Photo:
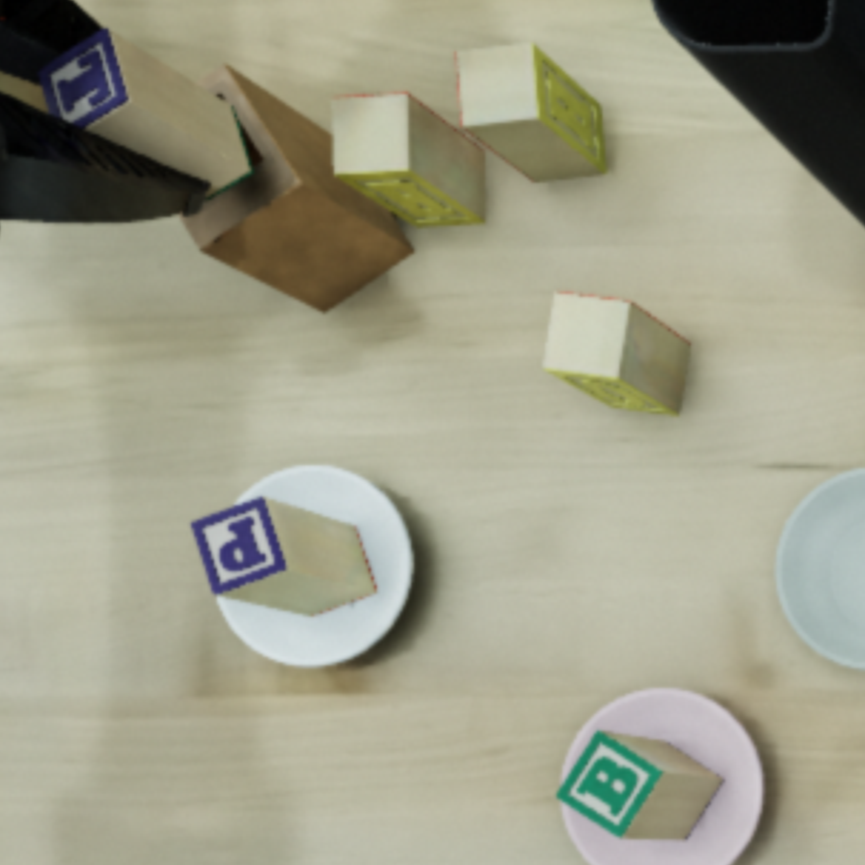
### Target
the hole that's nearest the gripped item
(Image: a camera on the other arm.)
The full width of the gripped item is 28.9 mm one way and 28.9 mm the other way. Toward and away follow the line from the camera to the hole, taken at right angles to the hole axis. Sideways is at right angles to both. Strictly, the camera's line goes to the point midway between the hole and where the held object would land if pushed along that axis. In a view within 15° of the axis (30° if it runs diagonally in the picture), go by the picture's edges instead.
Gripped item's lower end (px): (212, 159)
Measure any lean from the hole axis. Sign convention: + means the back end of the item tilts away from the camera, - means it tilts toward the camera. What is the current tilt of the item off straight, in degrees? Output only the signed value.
+7
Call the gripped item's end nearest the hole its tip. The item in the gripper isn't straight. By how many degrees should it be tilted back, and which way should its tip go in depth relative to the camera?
7°, tip away from the camera
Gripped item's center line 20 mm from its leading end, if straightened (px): (133, 113)
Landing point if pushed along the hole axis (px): (245, 178)
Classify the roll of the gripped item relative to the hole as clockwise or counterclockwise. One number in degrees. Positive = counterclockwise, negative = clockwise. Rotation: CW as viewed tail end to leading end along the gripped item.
-10
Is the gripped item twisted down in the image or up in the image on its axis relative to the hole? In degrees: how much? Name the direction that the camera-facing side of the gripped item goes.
10° down
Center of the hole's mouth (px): (208, 149)
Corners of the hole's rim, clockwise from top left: (152, 138), (220, 92), (264, 159), (195, 206)
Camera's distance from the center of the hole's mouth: 61.4 cm
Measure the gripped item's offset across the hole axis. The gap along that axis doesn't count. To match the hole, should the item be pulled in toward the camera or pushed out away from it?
Pushed out
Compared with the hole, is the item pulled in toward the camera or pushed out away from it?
Pulled in
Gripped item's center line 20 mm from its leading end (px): (127, 110)
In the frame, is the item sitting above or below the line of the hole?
Below
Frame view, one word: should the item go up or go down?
up
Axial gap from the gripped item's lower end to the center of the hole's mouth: 0.0094 m
